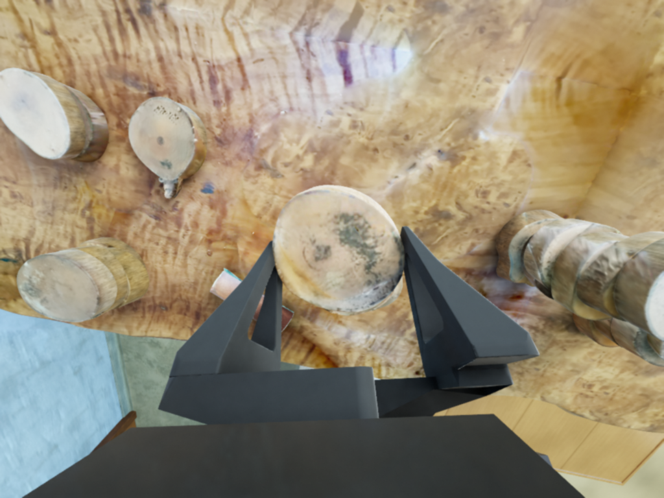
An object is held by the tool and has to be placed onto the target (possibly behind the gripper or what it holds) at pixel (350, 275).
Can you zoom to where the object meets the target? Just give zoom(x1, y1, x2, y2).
zoom(220, 60, 510, 350)
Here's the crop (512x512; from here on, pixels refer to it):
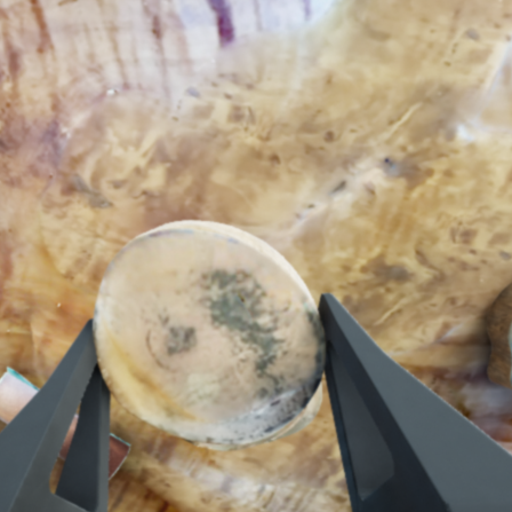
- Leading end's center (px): x=214, y=321
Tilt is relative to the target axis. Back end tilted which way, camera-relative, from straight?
Away from the camera.
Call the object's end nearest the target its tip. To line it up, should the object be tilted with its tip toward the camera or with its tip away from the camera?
Tilt it 3° with its tip away from the camera.
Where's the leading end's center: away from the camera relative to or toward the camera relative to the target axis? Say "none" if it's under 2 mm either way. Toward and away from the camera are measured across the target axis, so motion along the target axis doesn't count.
Toward
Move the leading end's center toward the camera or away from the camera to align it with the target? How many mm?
31.5 mm away
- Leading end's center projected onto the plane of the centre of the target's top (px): x=214, y=309
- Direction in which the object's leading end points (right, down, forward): [0.03, -0.35, 0.94]
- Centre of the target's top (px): x=230, y=379
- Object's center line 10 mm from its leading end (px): x=214, y=331
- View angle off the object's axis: 19 deg
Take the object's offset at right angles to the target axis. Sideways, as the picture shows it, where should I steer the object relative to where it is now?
Further right
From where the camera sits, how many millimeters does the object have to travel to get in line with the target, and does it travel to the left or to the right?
5.5 mm, to the right
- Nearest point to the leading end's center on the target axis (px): x=231, y=398
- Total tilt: 3 deg
